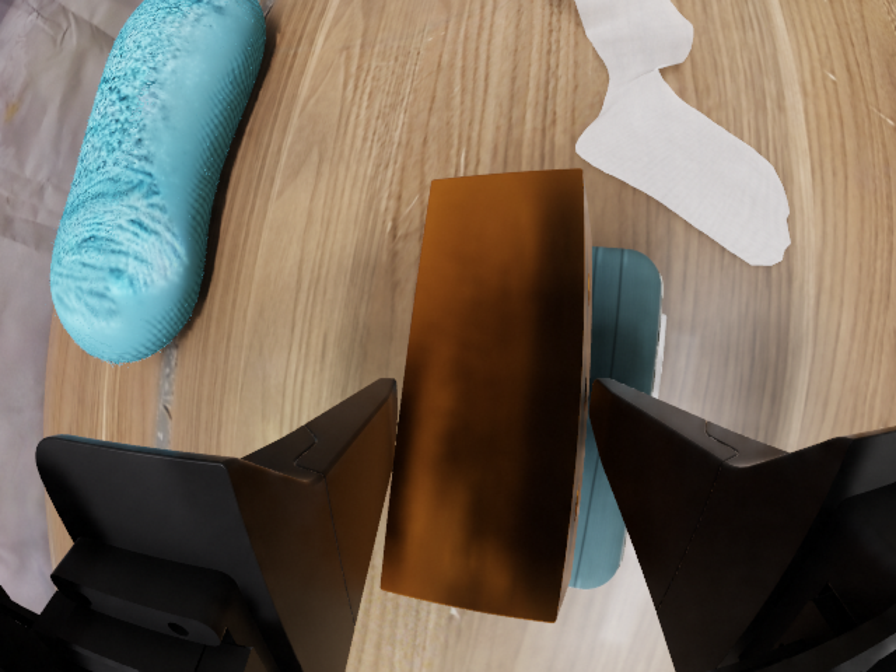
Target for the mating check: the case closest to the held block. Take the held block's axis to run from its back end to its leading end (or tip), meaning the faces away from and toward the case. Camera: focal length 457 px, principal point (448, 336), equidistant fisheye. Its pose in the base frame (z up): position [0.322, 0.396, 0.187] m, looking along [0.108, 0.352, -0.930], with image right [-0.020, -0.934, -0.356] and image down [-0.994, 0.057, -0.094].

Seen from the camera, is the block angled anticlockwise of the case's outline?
Yes
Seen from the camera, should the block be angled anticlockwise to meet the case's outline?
No
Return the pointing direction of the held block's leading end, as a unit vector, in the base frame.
[-0.17, 0.02, -0.99]
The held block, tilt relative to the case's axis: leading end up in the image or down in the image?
down
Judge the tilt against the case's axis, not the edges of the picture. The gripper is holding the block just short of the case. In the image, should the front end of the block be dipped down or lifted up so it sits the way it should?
up
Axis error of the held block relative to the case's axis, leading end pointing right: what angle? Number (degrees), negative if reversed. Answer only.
-1
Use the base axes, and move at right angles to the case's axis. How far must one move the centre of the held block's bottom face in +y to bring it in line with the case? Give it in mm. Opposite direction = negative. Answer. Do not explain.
1
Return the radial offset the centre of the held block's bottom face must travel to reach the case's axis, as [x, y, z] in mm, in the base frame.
[-5.0, 1.0, 0.0]
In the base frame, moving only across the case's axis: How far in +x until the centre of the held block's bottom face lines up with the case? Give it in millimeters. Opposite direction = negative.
-5
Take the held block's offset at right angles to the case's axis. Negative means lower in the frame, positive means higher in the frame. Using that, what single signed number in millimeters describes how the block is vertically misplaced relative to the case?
+5 mm
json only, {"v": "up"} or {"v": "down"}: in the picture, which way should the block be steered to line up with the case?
{"v": "down"}
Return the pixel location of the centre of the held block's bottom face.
(520, 398)
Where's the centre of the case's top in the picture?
(524, 413)
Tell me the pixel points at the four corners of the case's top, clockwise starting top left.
(446, 244), (650, 257), (600, 586), (406, 541)
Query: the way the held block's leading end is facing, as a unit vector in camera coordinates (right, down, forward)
[0.33, 0.26, 0.91]
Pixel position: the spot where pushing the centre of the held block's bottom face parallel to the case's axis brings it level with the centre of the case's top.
(527, 397)
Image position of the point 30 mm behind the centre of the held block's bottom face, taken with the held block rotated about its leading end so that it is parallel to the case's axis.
(494, 403)
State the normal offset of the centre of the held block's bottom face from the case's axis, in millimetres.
5 mm
